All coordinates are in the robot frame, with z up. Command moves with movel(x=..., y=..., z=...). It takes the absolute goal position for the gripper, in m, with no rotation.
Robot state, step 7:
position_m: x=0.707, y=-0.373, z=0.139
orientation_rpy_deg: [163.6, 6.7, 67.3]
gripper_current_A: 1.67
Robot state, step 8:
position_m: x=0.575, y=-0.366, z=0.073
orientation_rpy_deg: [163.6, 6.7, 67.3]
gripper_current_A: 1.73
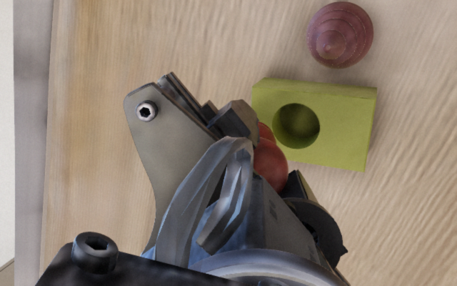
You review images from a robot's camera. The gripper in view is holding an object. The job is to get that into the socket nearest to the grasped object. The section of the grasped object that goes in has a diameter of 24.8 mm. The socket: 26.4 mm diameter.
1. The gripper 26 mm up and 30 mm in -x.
movel(x=0.545, y=-0.366, z=0.099)
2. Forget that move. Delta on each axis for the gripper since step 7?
x=-0.132, y=0.007, z=-0.066
